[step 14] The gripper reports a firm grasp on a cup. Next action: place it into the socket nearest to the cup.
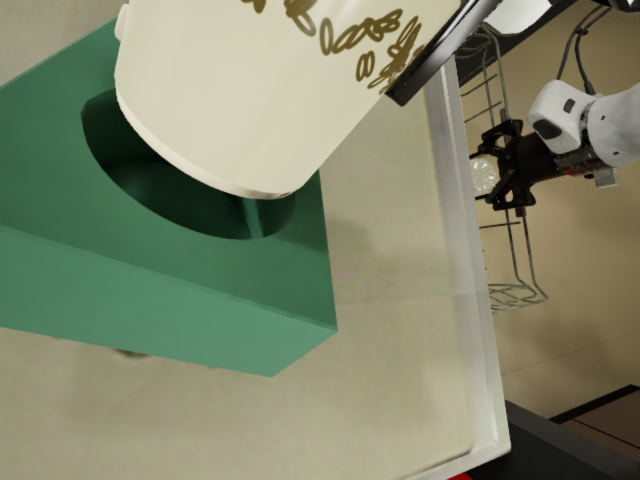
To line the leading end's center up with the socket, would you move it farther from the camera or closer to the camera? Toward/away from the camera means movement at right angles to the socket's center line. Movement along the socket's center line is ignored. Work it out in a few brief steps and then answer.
Leading end at (220, 136), socket at (208, 157)
Gap along the axis ≈ 5.8 mm
Pushed straight in, it lands at (213, 149)
Its miss has a component of 8.8 px farther from the camera
Scale that way ≈ 1.66 px/mm
Offset = 8.8 / 1.66 = 5.3 mm
Answer: Closer
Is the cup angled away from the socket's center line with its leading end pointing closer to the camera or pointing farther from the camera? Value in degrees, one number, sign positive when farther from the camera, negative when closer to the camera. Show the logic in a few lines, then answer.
If it were straight, the cup would be seen about 60° from end-on
It's seen about 62° from end-on
Its rear end leans 62 - 60 = 2° farther from the camera, so its leading end points closer to the camera
Answer: -2
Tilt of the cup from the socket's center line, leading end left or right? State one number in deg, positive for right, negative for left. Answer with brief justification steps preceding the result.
Leading end at (220, 136)
30 mm back along its center line: (265, 51)
If it were straight, that would be at (264, 51)
The difference has a component of 0.6 px right
At about 4.01 px/mm, that's 0.6 / 4.01 = 0.1 mm
Its rear end leans asin(0.1 / 30) = 0° that way
Answer: 0
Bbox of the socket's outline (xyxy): [81, 86, 295, 239]
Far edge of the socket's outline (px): (230, 115)
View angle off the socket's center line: 56 deg
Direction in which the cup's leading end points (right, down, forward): [-0.59, 0.61, 0.53]
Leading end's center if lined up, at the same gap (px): (215, 143)
